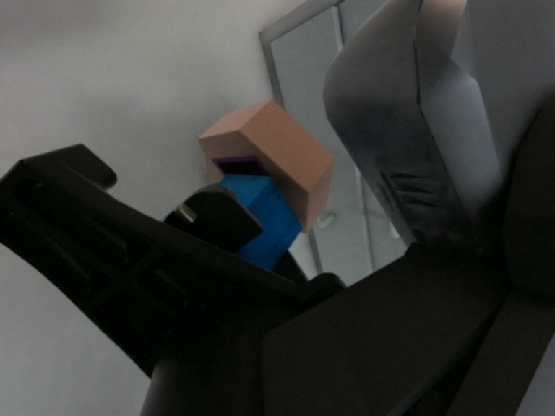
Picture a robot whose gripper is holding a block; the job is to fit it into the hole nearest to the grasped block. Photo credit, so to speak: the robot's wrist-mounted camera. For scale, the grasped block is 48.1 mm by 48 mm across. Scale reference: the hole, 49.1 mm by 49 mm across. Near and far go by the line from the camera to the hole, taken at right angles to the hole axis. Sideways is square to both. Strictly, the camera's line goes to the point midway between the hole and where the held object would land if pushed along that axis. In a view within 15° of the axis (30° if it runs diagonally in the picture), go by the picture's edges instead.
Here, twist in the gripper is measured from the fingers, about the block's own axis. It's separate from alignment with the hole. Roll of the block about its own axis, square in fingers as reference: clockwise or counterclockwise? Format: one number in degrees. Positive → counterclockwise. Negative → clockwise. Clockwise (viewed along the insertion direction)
-14
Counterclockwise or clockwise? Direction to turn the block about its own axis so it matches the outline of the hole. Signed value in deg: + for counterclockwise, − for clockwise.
3
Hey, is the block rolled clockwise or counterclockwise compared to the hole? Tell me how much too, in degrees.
3° clockwise
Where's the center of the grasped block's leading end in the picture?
(264, 200)
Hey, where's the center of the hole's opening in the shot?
(253, 188)
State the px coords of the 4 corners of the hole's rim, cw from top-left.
(216, 162), (256, 160), (292, 215), (251, 207)
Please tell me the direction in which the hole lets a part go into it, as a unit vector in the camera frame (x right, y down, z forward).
[0.56, -0.72, 0.41]
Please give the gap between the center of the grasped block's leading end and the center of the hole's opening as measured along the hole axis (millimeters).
3.1
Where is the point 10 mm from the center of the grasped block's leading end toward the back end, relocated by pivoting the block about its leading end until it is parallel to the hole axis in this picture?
(256, 210)
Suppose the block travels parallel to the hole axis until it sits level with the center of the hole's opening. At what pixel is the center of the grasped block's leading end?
(267, 197)
